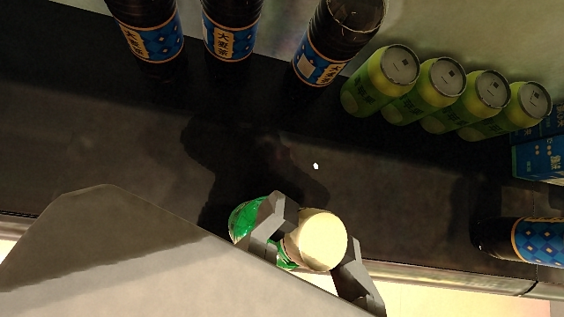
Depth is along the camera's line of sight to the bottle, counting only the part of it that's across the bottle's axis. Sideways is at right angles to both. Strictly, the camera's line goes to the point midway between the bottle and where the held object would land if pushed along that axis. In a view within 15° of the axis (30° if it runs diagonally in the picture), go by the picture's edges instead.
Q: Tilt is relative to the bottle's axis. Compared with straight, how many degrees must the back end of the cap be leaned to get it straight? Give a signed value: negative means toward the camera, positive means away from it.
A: -13°
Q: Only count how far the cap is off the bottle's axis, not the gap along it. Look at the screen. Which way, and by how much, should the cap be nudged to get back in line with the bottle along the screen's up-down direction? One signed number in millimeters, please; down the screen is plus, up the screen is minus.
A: +5.4 mm
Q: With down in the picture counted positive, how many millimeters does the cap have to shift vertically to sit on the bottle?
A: 5.4 mm
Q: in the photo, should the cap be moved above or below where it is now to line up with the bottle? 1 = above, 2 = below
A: 2
